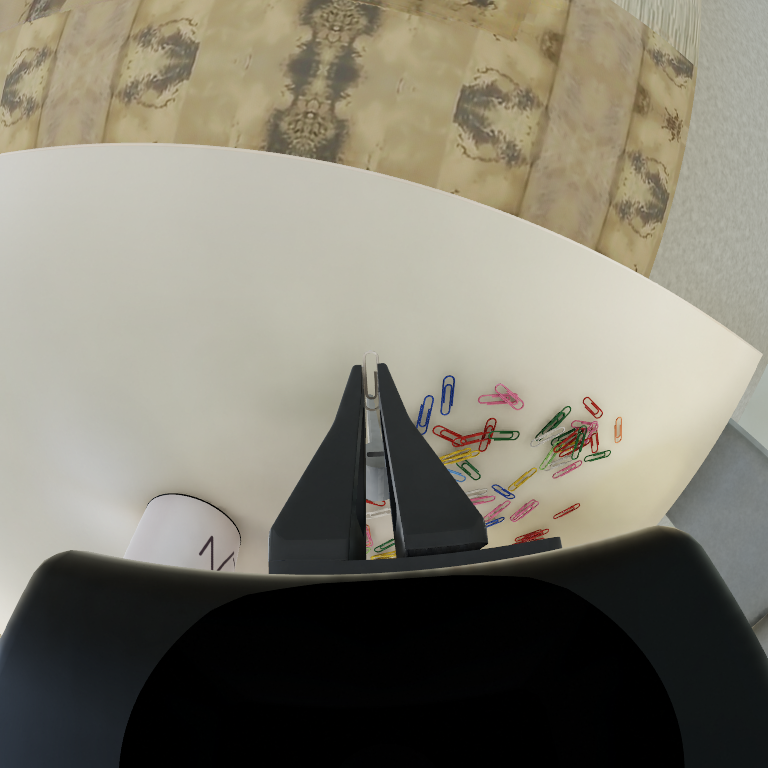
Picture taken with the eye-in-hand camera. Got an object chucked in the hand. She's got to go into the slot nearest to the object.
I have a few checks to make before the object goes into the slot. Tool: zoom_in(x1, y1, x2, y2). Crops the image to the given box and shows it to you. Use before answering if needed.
zoom_in(290, 350, 430, 490)
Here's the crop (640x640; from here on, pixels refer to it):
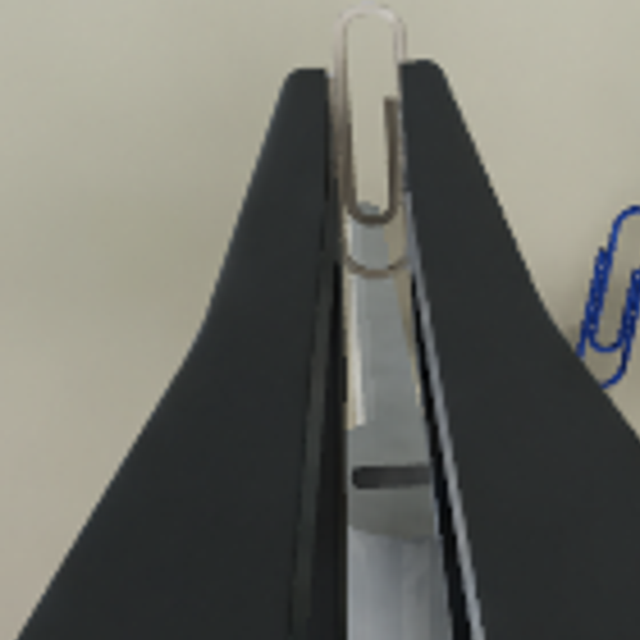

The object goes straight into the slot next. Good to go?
No. Swing the object's tail end 3° right, pivoting on its leading end. Turn it 4° counterclockwise, as seen from its tail end. Move the object 2.1 mm right. Then slide it straight in.

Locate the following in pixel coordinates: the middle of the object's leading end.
(378, 279)

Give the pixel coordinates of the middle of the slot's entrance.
(401, 476)

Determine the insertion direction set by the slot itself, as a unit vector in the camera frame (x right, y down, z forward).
[-0.01, 0.88, 0.48]

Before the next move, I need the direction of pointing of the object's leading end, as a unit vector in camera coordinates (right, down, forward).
[0.04, 0.88, 0.47]

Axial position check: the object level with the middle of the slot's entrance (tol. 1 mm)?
no

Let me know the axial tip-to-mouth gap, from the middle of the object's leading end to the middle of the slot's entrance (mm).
23.2

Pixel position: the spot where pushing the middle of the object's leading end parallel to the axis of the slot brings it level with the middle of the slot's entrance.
(379, 477)
